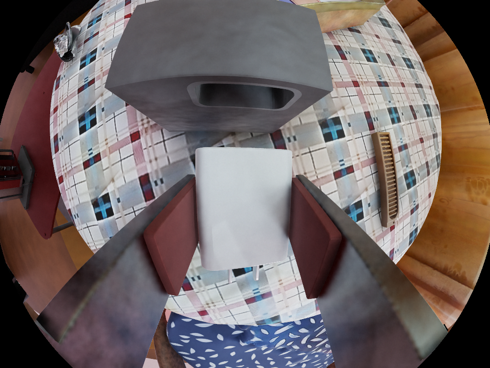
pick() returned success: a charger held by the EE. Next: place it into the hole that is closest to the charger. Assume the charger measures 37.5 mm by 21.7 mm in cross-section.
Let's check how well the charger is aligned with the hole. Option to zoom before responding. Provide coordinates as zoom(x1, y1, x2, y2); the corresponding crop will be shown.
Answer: zoom(160, 0, 430, 270)
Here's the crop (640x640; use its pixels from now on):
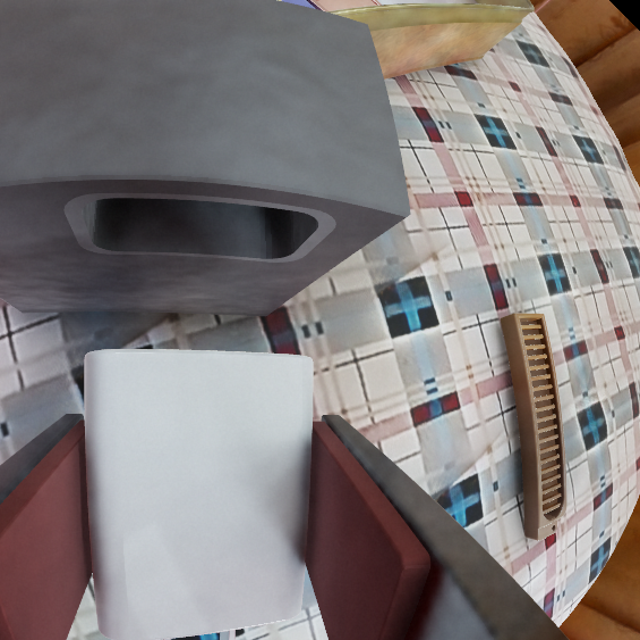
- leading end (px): (196, 356)
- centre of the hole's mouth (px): (198, 231)
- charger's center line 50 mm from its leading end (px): (196, 624)
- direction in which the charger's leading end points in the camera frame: [0.00, -1.00, -0.09]
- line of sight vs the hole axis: 66 deg
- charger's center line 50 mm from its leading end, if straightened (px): (192, 625)
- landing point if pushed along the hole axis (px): (199, 236)

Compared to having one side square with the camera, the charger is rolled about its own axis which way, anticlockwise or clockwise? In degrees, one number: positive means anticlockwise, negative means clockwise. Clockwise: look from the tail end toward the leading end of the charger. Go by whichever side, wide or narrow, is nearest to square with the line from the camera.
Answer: -14

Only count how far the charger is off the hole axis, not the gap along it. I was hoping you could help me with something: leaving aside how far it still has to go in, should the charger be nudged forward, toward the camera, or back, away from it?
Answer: forward

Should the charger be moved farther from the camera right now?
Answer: No

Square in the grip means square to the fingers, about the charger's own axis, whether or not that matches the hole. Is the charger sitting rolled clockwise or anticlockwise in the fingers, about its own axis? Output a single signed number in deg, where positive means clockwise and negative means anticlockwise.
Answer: 16

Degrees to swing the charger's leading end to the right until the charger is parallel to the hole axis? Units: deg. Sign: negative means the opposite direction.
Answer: 1

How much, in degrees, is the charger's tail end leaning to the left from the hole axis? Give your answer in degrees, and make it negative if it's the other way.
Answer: -1

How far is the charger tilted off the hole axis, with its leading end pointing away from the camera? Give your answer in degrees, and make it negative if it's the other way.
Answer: -1

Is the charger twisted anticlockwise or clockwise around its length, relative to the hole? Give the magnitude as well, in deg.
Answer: clockwise, 7 deg

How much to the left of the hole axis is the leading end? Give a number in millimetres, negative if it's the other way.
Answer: 0

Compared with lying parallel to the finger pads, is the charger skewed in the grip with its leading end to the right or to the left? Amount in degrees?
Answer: 0 deg
